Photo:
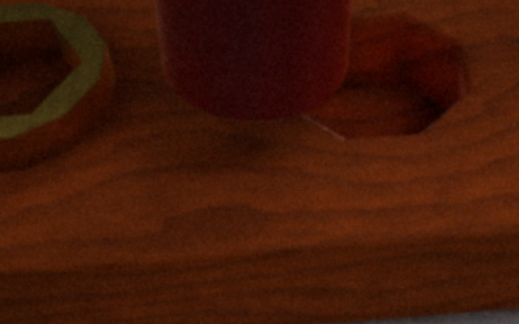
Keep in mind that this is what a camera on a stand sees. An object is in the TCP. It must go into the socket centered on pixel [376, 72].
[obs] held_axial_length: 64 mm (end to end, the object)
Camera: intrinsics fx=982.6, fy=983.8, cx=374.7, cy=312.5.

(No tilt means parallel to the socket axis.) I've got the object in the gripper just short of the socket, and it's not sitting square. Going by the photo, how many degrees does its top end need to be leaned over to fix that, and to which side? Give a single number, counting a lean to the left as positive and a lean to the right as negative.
6°
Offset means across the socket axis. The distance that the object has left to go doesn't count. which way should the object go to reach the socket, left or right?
right
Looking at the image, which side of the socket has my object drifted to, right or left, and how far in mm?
Left, 16.5 mm
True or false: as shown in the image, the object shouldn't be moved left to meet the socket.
True
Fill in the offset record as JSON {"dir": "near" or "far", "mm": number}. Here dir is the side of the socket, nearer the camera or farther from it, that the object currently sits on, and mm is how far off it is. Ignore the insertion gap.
{"dir": "near", "mm": 11.5}
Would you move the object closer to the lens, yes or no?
No
